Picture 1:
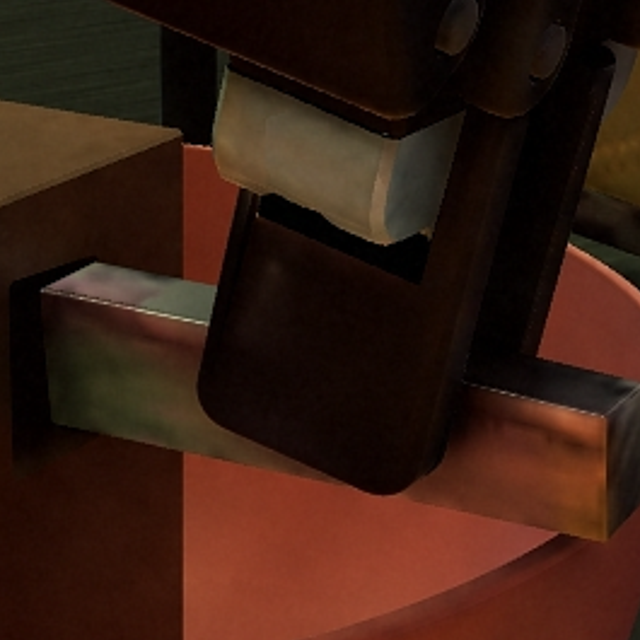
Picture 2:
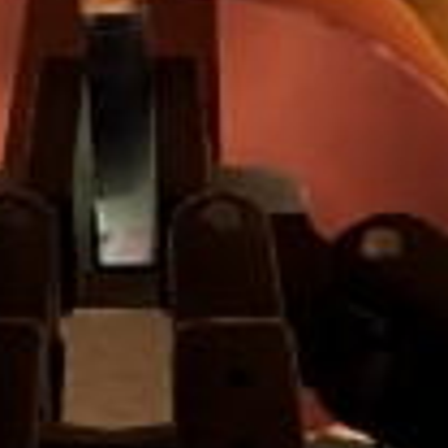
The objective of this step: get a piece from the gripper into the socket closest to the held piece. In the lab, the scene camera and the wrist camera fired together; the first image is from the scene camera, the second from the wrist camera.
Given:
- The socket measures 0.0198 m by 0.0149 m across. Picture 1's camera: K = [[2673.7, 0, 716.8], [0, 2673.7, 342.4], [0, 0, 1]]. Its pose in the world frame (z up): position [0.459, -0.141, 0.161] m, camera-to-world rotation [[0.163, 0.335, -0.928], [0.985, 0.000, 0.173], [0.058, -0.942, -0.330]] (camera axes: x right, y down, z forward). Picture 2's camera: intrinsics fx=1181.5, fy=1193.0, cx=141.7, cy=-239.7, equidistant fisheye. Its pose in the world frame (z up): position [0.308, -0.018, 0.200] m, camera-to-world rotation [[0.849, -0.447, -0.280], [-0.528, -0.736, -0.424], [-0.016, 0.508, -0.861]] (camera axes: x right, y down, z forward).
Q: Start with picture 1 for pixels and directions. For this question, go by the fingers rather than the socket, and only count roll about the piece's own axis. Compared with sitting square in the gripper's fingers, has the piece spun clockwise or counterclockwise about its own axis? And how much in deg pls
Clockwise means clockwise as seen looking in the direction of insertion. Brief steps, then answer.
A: Across its leading end, its midline runs from x=65, y=270 to x=75, y=404
Square in the fingers, that would run from x=69, y=268 to x=72, y=407
So it's rolled about 5° counterclockwise
Final answer: 5° counterclockwise
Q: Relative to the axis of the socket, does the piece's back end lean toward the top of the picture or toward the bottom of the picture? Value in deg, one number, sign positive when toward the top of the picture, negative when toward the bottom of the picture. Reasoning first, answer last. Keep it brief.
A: Leading end at x=70, y=338
50 mm back along its center line: x=552, y=443
If it were straight, that would be at x=555, y=432
The difference has a component of 10.8 px toward the bottom of the picture
At about 11.31 px/mm, that's 10.8 / 11.31 = 1.0 mm
Its back end leans asin(1.0 / 50) = 1° that way, so its leading end points toward the top of the picture
Final answer: -1
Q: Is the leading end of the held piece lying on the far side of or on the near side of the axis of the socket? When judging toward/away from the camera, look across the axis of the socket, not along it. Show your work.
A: Picture 1: leading end at x=70, y=338, socket at x=56, y=362
Picture 2: leading end at x=124, y=234, socket at x=122, y=227
Let g be the gap along the axis, d the offset away from picture 1's camera, and s the offset downward in picture 1
s ≈ -2.5 mm
In picture 1 it looks 0.8 mm out along the axis: 0.85 g + 0.53 d = 0.8
In picture 2 it looks 0.2 mm across the axis (right is positive): -0.88 d + 0.47 s = 0.2
Solving: g = 1.9 mm, d = -1.6 mm
Final answer: near side
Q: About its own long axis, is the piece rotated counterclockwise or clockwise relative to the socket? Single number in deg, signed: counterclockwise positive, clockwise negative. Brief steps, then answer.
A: Across its leading end, its midline runs from x=65, y=270 to x=75, y=404
Matched to the socket, that would run from x=70, y=268 to x=70, y=408
So it's rolled about 7° counterclockwise
Final answer: 7
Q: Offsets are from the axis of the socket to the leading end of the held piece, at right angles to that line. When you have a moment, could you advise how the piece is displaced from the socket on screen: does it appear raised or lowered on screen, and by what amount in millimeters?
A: Raised, 2.5 mm
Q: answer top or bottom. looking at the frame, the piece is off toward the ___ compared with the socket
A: top
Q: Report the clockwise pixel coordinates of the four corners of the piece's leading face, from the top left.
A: x=36, y=289, x=93, y=253, x=103, y=385, x=47, y=425
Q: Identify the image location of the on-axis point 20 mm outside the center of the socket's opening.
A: x=241, y=399
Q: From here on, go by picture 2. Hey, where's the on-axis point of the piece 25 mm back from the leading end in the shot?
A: x=119, y=138
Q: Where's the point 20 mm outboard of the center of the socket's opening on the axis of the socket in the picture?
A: x=117, y=154
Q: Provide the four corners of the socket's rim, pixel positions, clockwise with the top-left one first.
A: x=84, y=184, x=166, y=184, x=164, y=272, x=76, y=271
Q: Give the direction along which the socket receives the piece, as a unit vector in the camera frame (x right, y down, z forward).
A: [0.03, 0.86, 0.51]
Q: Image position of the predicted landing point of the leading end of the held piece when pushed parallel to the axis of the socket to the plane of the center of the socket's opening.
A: x=124, y=240
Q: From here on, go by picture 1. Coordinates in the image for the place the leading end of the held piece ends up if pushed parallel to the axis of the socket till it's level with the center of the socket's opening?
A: x=53, y=335
